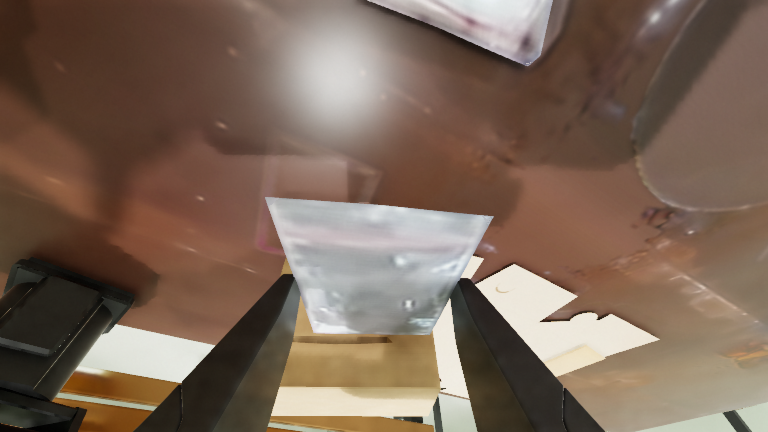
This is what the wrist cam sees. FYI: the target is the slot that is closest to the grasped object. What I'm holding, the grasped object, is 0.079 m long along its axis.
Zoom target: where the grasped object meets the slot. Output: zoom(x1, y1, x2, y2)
zoom(190, 52, 570, 432)
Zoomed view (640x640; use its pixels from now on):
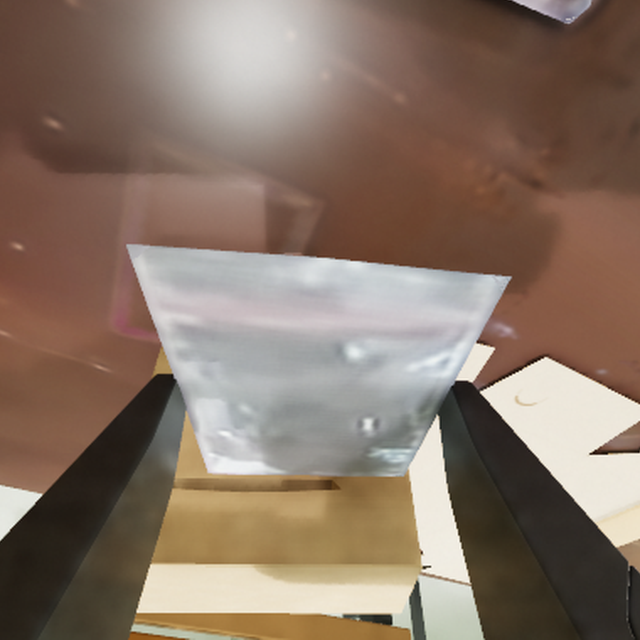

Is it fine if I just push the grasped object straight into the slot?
No. Tilt the grasped object's rear end 7 degrees away from the camera, pivoting on its leading end. Move the grasped object 14.7 mm left and 6.8 mm away from the camera. Then slide it straight in.

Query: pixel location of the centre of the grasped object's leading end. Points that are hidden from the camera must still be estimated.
(307, 474)

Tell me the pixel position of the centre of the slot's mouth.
(250, 485)

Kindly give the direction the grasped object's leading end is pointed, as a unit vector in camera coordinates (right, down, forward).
[-0.04, 0.66, 0.75]

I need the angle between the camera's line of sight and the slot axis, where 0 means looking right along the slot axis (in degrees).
26 degrees

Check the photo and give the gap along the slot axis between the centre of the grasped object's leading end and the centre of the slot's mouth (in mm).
16.7 mm

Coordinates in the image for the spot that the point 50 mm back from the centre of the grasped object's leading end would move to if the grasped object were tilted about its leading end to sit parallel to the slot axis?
(309, 338)

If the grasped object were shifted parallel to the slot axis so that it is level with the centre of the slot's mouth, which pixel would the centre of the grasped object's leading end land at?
(306, 503)
